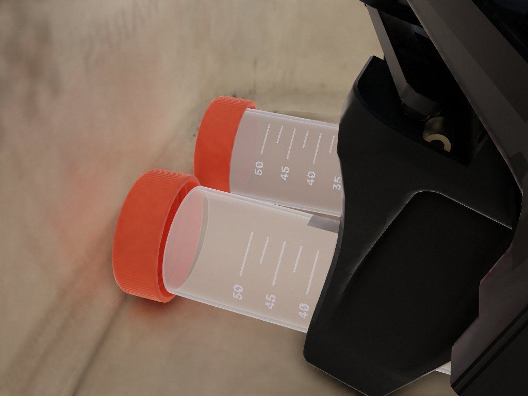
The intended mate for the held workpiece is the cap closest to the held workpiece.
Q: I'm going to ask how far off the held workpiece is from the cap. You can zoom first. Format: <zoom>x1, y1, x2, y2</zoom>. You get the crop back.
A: <zoom>40, 80, 310, 350</zoom>
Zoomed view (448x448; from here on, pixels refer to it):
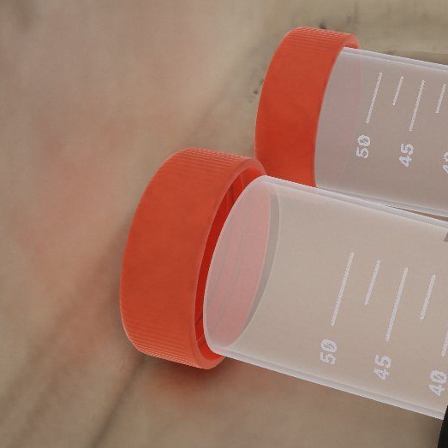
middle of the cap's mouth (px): (234, 263)
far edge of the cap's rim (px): (261, 269)
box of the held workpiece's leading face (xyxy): [202, 175, 281, 353]
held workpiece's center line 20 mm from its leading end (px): (361, 296)
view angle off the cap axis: 73 degrees
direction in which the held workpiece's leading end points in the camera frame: [-0.94, -0.24, 0.23]
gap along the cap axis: 1.8 mm
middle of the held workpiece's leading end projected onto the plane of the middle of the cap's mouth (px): (235, 262)
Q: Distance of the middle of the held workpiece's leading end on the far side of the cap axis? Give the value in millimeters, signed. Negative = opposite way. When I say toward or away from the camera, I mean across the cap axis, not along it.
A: 0.0
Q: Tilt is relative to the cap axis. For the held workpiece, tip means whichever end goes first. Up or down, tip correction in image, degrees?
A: Down 3°
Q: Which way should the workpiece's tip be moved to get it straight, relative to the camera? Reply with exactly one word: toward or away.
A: toward
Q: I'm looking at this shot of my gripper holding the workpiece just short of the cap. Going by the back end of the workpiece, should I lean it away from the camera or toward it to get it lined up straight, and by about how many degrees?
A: Away from the camera, 3°
